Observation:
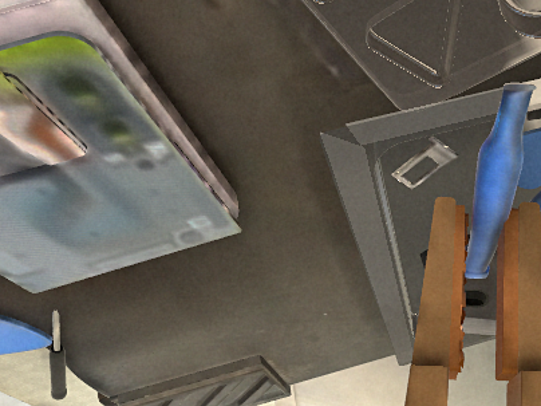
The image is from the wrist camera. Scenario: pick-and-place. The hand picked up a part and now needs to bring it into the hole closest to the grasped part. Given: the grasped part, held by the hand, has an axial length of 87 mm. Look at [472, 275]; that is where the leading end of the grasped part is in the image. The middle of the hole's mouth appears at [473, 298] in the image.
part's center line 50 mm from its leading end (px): [490, 200]
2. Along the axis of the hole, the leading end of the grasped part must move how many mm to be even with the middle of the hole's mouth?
Unclear from nearly end-on: roughly 34 to 55 mm. A side view would help.
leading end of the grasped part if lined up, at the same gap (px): [481, 261]
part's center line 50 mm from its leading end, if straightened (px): [485, 204]
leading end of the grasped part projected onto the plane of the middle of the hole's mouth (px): [466, 309]
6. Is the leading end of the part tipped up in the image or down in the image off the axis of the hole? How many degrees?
down, 1.0 degrees
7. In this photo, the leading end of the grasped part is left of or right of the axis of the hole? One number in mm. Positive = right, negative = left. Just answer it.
-2.4
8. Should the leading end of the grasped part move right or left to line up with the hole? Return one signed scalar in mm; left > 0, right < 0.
-2.4
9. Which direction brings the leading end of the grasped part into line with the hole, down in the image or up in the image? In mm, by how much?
up, 4.1 mm
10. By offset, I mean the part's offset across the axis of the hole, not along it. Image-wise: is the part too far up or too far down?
Too far down
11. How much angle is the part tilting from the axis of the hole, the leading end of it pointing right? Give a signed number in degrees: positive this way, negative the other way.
-1.1
